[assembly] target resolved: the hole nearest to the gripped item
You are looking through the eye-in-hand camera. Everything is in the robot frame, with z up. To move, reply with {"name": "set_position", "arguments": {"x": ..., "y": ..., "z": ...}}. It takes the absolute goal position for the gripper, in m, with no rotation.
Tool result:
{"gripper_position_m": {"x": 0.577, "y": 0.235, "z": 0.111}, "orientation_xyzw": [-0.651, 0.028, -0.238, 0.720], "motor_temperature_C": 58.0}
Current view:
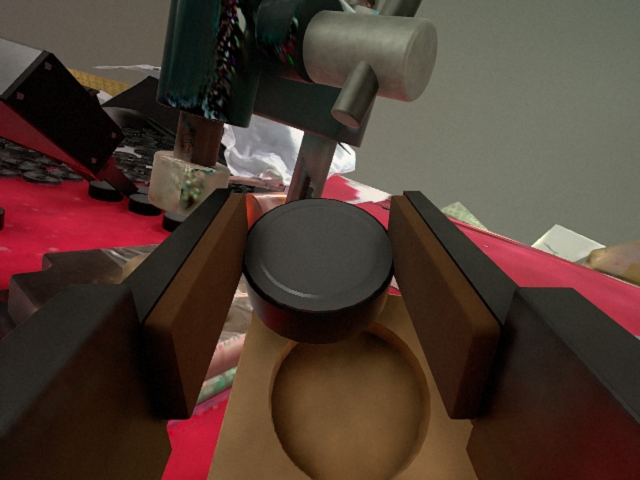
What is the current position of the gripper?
{"x": 0.577, "y": 0.235, "z": 0.111}

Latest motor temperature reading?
58.0 C
